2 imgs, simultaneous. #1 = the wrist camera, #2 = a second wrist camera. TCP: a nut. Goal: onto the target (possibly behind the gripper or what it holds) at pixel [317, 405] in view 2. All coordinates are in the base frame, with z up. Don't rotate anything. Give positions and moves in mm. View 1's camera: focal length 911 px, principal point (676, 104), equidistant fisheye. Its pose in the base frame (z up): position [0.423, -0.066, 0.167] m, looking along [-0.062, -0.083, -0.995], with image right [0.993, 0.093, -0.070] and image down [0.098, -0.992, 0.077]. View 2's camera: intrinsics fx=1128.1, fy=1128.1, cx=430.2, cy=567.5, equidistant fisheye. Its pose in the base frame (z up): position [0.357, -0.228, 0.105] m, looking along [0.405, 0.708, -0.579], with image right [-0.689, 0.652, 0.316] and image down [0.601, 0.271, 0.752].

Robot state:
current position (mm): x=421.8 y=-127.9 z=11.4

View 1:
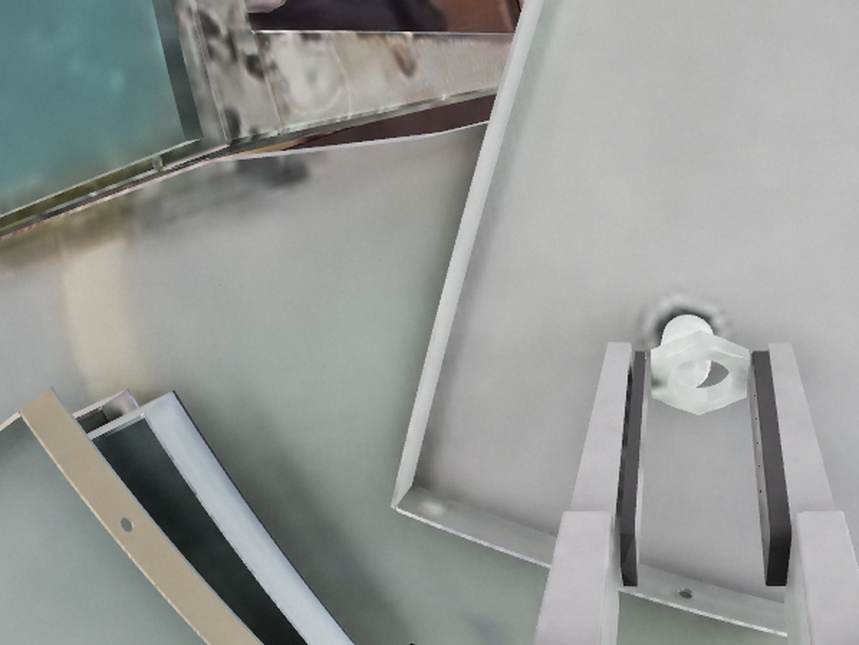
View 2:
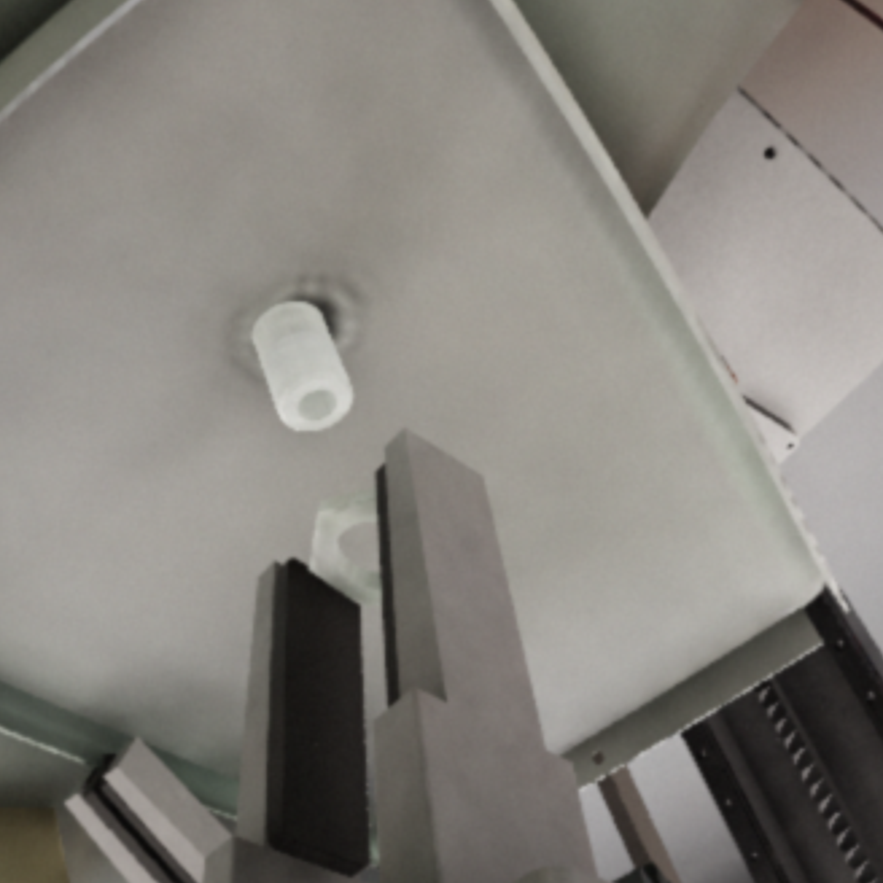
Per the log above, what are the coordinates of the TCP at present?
x=421.8 y=-127.9 z=11.4
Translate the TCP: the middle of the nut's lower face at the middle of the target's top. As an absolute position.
x=418.3 y=-135.7 z=-8.3
